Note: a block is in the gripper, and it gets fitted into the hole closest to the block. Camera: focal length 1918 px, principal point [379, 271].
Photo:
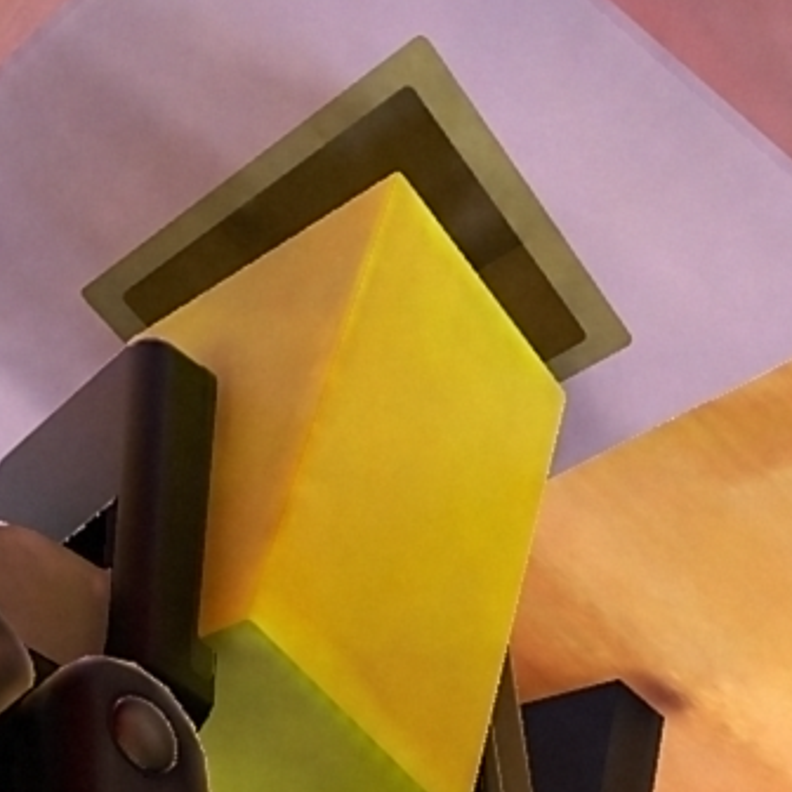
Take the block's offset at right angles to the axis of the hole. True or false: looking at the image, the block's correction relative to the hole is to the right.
False
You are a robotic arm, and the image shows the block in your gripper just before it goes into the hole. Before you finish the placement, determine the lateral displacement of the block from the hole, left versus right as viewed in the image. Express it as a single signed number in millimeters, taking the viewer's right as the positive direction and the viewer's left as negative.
+0.7 mm
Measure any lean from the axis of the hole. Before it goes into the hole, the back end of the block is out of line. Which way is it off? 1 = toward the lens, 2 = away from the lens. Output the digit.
2
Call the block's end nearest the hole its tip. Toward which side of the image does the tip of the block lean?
Right
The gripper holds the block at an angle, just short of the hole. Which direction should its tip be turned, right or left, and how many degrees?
Left, 2 degrees
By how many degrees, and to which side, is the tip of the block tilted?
2° to the right
